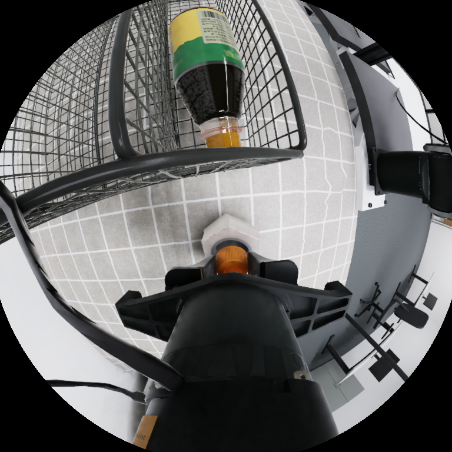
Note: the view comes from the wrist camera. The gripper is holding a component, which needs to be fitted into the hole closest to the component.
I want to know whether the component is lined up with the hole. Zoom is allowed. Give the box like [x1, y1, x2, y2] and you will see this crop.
[170, 190, 270, 290]
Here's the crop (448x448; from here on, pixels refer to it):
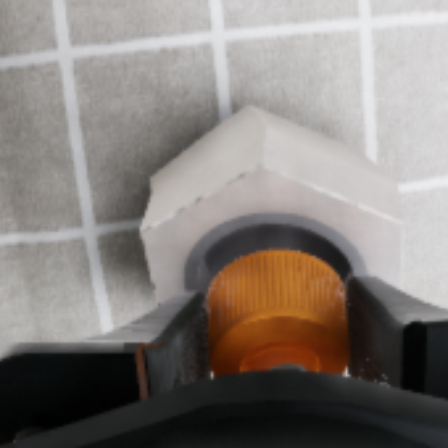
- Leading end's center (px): (275, 301)
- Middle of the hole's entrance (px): (275, 286)
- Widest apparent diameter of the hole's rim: 158 px
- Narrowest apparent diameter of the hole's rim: 115 px
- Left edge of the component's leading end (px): (206, 300)
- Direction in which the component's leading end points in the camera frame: [-0.02, -0.53, 0.85]
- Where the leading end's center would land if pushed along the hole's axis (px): (277, 280)
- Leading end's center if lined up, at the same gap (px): (274, 307)
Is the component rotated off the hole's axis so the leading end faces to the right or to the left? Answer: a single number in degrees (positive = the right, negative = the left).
-6
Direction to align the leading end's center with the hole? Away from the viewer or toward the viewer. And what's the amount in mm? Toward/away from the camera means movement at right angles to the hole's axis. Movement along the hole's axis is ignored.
1.8 mm away
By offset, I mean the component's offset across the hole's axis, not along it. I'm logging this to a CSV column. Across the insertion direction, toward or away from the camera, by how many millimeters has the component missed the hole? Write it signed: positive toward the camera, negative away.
1.8
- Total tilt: 6 deg
